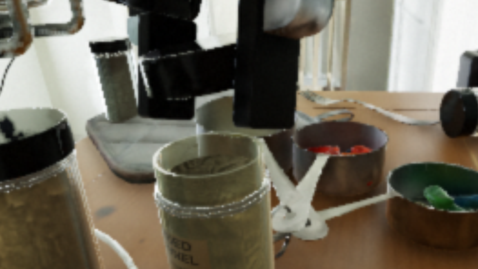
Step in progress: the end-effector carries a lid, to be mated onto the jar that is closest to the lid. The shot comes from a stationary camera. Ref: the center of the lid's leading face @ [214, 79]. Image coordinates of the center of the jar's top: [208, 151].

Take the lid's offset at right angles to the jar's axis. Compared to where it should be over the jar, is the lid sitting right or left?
right
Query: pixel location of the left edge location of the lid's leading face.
[148, 94]
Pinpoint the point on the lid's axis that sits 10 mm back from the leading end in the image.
[207, 49]
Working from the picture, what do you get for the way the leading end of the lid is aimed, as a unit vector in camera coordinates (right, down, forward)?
[0.19, 0.90, 0.39]
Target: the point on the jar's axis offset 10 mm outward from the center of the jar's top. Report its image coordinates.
[205, 126]
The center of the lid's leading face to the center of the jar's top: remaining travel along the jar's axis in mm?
25.7 mm
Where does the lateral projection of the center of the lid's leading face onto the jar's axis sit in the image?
[199, 81]
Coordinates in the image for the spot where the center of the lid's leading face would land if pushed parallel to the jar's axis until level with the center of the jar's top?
[222, 149]
